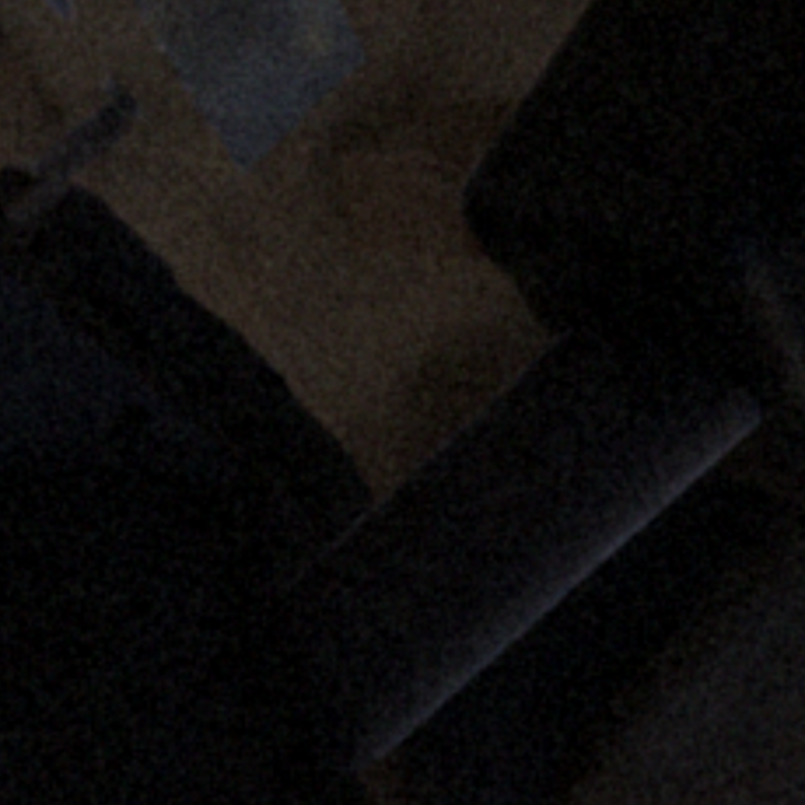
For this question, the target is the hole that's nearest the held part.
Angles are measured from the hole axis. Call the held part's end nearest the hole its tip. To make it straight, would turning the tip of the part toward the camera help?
No
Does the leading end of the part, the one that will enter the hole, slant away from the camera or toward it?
toward
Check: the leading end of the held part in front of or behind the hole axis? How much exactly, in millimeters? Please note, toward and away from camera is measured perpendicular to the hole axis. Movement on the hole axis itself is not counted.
Can't tell exactly from this view: probably between 9.0 mm in front and 2.0 mm behind. I'd look again from closer, or from another side.
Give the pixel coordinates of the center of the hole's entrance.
(122,98)
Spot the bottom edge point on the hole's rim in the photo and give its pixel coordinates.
(138,116)
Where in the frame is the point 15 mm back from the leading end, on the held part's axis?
(72,152)
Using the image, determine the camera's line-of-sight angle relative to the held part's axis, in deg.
80
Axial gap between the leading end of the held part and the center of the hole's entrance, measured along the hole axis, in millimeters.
3.0 mm
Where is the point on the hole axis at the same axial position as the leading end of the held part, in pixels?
(113,105)
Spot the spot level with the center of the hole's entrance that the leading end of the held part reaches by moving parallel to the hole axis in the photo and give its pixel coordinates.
(130,107)
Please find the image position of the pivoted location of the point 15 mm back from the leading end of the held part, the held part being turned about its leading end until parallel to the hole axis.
(76,154)
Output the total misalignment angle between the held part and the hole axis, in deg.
11
